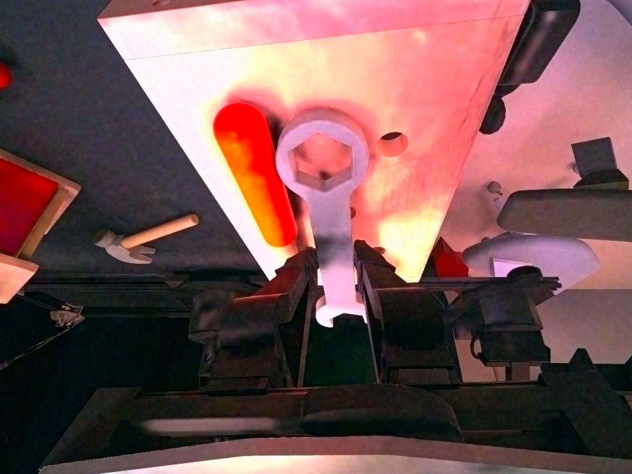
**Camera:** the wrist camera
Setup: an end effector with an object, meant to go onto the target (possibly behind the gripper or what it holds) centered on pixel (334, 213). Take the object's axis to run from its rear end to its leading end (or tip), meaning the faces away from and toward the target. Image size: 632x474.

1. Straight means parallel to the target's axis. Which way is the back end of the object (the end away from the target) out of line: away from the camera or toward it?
Toward it
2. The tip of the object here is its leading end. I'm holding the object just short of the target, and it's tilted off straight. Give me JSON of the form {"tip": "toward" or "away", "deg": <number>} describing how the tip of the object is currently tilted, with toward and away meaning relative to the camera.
{"tip": "away", "deg": 10}
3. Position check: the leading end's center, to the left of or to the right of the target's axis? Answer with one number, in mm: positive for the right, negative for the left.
-1
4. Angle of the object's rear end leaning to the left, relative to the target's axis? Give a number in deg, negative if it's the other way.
0
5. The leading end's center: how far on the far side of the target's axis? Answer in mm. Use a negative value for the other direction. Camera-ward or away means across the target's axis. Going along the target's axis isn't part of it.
11
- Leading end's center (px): [334, 248]
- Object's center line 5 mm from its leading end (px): [334, 255]
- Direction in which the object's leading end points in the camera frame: [0.01, -0.75, 0.66]
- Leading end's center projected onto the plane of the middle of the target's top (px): [334, 225]
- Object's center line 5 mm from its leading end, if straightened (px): [334, 256]
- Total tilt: 10 degrees
